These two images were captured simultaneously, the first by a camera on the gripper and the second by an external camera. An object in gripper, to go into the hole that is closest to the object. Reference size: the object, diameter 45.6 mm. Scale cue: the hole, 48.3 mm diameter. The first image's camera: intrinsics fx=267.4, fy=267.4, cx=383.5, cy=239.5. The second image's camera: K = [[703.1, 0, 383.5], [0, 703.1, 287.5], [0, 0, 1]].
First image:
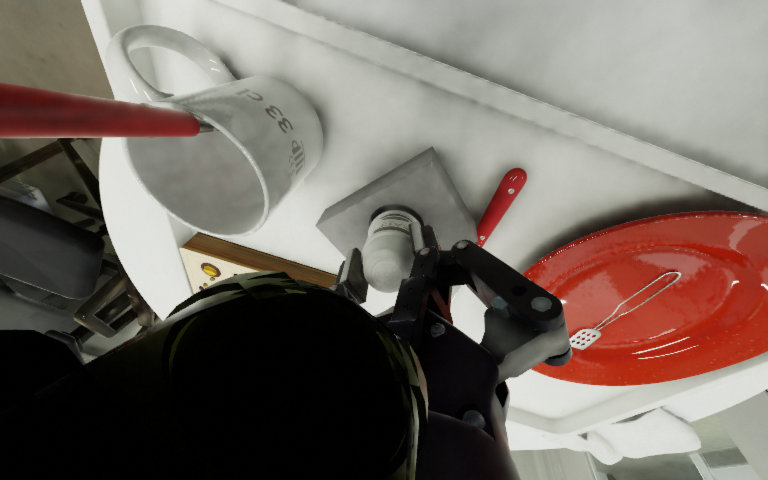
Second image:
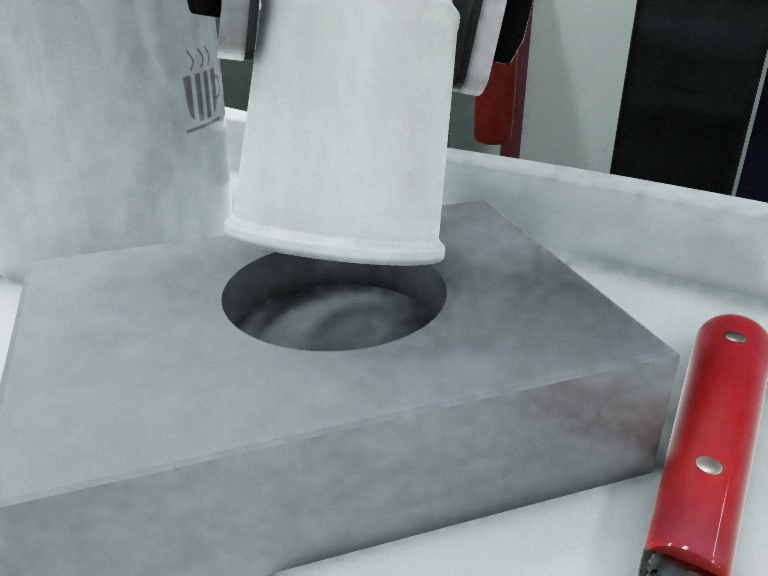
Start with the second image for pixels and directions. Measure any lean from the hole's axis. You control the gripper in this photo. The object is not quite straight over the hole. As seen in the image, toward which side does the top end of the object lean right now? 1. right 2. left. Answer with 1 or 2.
1
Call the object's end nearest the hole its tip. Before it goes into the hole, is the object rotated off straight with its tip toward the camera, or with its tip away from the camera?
It's rotated with its tip toward the camera.
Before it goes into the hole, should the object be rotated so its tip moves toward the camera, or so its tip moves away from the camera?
It should be rotated so its tip moves away from the camera.
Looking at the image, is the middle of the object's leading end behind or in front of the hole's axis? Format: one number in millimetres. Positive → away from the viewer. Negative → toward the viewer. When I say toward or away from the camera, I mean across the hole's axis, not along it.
-0.7
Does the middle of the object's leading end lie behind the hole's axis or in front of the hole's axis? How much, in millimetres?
0.7 mm in front
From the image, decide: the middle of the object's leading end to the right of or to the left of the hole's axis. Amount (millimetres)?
0.4 mm right
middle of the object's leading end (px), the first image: (395, 236)
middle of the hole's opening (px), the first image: (396, 228)
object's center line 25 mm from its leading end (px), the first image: (392, 247)
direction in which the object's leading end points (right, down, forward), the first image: [0.11, -0.33, 0.94]
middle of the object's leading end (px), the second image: (335, 245)
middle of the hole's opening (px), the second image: (335, 288)
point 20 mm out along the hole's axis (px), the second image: (331, 202)
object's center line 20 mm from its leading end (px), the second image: (345, 148)
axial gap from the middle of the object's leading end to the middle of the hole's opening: 10.7 mm
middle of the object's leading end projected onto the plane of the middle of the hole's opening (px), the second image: (337, 290)
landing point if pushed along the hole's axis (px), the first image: (396, 228)
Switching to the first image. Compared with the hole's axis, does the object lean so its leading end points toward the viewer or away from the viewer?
away
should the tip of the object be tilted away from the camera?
no
